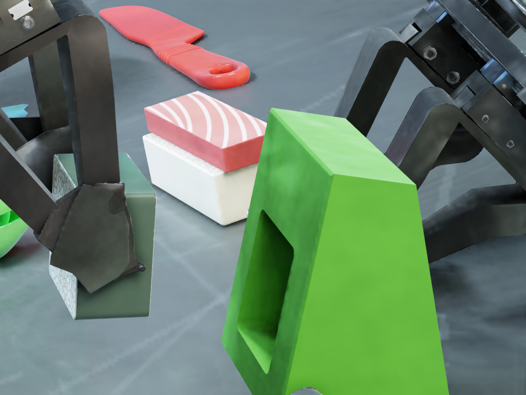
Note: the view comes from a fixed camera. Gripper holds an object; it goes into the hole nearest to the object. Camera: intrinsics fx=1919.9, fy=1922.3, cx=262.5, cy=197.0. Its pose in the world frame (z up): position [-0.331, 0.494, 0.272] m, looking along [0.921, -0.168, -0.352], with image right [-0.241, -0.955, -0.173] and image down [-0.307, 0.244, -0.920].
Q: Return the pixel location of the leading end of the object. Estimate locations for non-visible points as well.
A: (138, 233)
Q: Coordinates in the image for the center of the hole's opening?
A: (264, 290)
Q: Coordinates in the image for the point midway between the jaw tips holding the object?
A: (107, 253)
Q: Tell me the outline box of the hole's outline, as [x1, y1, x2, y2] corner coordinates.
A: [236, 207, 295, 376]
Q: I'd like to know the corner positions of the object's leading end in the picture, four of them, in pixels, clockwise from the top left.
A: (126, 150), (158, 193), (150, 319), (119, 269)
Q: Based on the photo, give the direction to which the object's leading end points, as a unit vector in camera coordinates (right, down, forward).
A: [0.95, -0.03, 0.30]
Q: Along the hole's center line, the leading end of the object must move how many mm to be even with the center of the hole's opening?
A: 38.6 mm
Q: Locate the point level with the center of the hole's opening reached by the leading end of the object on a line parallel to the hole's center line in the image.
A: (268, 249)
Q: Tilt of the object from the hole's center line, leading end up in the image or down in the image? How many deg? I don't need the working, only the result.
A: 9° up
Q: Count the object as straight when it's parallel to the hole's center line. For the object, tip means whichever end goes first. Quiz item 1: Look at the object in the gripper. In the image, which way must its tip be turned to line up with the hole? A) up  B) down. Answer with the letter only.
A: B
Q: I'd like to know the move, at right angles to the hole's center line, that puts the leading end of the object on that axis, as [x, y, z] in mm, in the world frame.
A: [-4.1, 4.2, -10.2]
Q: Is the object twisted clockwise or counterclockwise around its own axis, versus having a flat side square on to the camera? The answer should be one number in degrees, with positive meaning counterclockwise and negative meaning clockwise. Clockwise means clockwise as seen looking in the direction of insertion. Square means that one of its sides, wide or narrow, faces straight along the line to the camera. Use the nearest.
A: -21
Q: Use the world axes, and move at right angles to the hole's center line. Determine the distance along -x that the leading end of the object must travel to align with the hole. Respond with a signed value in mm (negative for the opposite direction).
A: +4.1
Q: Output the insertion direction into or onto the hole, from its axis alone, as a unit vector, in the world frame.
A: [0.00, -0.93, -0.38]
